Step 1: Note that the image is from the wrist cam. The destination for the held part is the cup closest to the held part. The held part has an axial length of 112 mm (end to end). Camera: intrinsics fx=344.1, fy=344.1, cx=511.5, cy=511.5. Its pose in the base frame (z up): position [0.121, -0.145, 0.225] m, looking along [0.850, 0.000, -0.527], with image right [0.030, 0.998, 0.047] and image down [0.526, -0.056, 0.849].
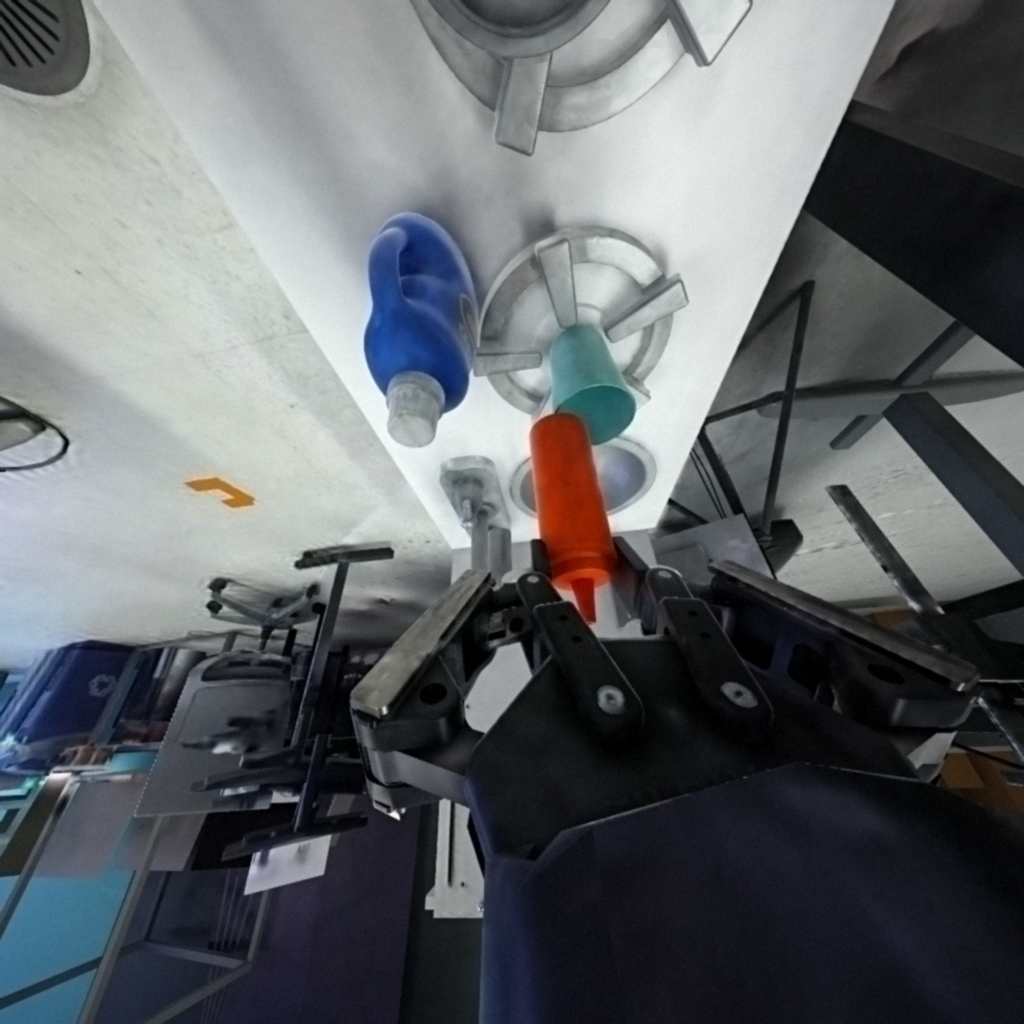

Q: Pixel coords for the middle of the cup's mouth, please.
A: (593, 418)
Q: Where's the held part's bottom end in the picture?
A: (557, 434)
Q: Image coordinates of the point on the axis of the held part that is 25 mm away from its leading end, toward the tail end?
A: (563, 466)
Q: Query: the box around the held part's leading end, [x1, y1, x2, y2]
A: [528, 411, 587, 454]
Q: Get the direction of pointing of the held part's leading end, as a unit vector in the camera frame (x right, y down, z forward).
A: [-0.05, -0.84, 0.54]
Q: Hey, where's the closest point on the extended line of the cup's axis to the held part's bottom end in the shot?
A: (595, 424)
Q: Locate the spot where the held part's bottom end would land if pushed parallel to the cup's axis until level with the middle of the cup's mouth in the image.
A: (556, 428)
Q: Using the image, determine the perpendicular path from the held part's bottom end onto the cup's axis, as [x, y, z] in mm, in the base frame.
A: [-6.6, 21.2, 0.0]
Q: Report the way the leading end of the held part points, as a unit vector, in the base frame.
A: [0.02, 0.00, -1.00]
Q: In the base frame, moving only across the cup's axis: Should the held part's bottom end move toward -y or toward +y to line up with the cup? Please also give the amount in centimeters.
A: 2.12 cm +y
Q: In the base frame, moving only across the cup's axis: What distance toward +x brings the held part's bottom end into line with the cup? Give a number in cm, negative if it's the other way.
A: -0.66
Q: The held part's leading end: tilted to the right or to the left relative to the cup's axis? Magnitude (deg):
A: 0 deg
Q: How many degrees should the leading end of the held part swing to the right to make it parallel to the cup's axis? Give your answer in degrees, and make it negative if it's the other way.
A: 0
